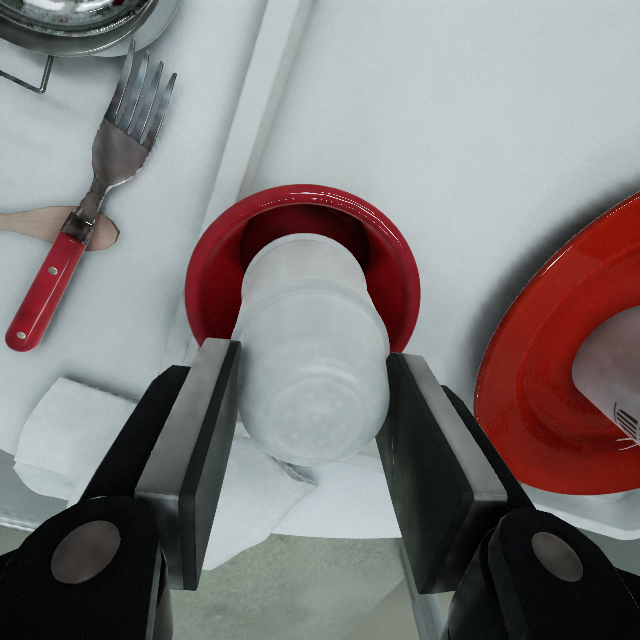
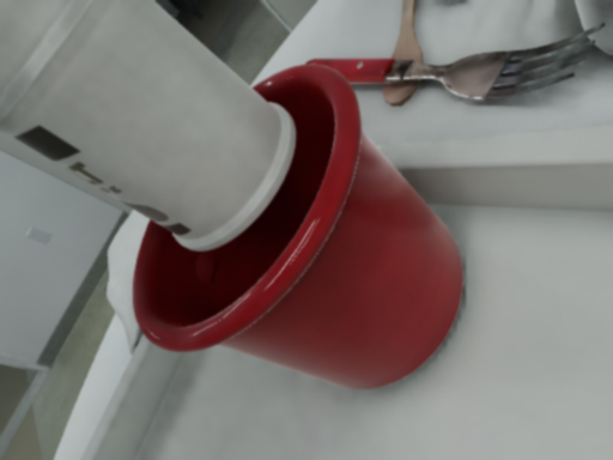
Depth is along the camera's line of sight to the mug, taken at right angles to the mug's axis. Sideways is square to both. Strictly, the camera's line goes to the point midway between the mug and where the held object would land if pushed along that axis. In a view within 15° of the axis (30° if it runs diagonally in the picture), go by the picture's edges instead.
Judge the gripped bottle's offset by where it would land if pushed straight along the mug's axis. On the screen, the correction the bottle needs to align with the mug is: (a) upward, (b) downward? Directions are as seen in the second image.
(b) downward
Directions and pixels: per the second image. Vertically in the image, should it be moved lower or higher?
Lower
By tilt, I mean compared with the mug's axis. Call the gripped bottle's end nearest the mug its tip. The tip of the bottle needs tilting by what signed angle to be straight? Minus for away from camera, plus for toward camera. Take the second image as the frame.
+3°
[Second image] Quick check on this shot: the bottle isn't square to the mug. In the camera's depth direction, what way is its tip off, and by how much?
Away from the camera, 3°
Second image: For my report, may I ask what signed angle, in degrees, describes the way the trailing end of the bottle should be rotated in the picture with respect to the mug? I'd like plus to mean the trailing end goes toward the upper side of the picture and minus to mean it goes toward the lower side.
-2°
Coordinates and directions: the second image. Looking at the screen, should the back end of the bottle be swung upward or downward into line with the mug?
downward
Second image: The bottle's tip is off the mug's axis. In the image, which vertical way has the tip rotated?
Down
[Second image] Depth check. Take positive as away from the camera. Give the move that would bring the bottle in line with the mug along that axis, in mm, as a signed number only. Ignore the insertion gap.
+6.1
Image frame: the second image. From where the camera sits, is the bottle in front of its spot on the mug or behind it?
in front
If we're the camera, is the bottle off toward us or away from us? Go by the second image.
toward us
